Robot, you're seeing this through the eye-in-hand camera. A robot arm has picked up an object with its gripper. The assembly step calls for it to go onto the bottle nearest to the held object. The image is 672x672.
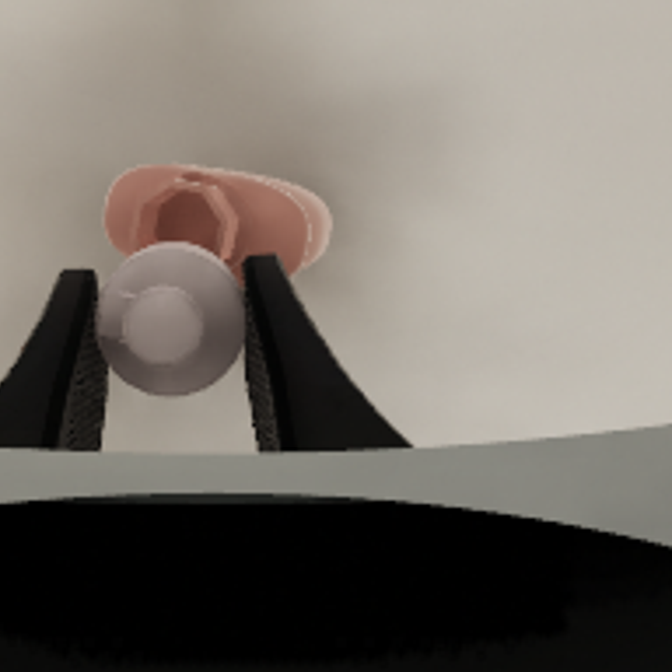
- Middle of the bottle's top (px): [178, 229]
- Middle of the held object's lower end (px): [174, 310]
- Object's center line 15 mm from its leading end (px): [169, 326]
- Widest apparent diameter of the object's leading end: 139 px
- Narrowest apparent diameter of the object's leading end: 135 px
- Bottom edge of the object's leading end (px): [173, 377]
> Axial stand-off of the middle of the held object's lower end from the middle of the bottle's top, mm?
Hard to tell when looking along the axis: about 7 to 23 mm. A side view would help.
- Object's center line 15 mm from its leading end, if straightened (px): [152, 322]
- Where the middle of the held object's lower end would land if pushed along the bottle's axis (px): [188, 301]
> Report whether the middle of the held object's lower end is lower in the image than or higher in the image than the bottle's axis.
Lower
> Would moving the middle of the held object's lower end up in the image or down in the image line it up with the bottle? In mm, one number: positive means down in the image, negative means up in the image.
-14
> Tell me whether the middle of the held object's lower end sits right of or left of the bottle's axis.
Right
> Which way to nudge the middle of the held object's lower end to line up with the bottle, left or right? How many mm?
Left, 2 mm
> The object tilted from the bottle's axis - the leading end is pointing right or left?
Left
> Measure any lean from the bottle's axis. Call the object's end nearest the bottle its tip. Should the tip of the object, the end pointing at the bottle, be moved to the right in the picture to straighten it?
Yes
